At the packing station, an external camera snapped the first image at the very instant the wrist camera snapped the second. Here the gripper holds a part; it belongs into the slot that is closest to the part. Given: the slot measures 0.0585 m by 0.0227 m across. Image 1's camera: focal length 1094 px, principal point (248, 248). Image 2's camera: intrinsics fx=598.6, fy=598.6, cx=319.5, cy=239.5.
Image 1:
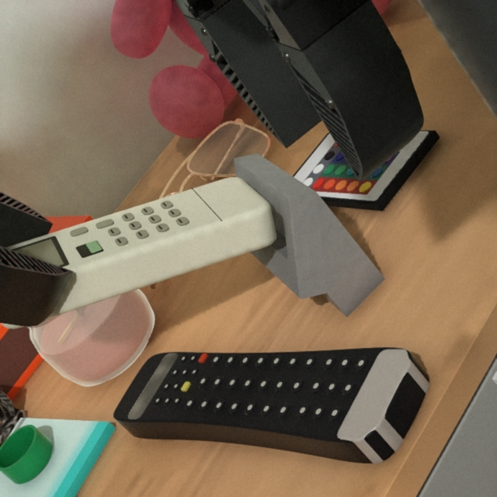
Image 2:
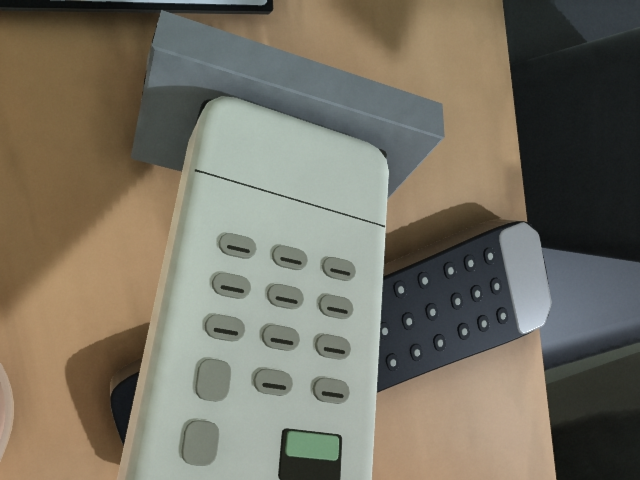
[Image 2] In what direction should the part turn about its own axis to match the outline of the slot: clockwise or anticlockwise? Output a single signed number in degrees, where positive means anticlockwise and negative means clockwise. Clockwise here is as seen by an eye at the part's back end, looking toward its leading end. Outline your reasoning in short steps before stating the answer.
Across its leading end, its midline runs from (211, 108) to (365, 158)
Matched to the slot, that would run from (210, 110) to (367, 156)
So it's rolled about 3° clockwise
Final answer: 3
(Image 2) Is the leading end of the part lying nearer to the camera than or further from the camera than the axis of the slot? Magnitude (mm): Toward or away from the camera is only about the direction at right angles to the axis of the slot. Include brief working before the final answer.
Image 2: leading end at (292, 134), slot at (289, 147)
Image 1: leading end at (259, 206), slot at (265, 222)
Let g be the gap along the axis, d the offset away from image 2's camera, and s the offset to the right in image 2
s ≈ 0.5 mm
In image 2 it looks -3.9 mm out along the axis: 0.79 g + 0.62 d = -3.9
In image 1 it looks -8.5 mm across the axis (down is positive): 1.0 d + 0.07 s = -8.5
Solving: g = 1.8 mm, d = -8.5 mm
Final answer: nearer, 8.5 mm
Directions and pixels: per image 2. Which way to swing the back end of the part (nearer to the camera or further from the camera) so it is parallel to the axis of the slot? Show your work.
If it were straight, the part would be seen about 51° from end-on
It's seen about 56° from end-on
Its back end leans 56 - 51 = 5° further from the camera, so its leading end points nearer to the camera
Final answer: nearer
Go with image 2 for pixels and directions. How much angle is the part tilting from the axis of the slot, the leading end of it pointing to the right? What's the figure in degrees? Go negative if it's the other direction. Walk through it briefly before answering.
Leading end at (292, 134)
50 mm back along its center line: (272, 293)
If it were straight, that would be at (277, 287)
The difference has a component of 4.9 px to the left
At about 3.87 px/mm, that's 4.9 / 3.87 = 1.3 mm
Its back end leans asin(1.3 / 50) = 1° that way, so its leading end points to the right
Final answer: 1
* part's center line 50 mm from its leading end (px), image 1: (166, 236)
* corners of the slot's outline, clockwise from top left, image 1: (245, 187), (283, 216), (288, 260), (250, 227)
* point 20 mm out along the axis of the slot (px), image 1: (228, 230)
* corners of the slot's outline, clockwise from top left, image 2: (203, 96), (390, 152), (360, 189), (188, 143)
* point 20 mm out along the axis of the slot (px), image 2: (284, 201)
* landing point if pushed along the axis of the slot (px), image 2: (292, 129)
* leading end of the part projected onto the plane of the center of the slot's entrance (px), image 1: (262, 205)
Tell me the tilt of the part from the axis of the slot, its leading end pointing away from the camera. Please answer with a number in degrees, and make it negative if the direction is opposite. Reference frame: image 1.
-2
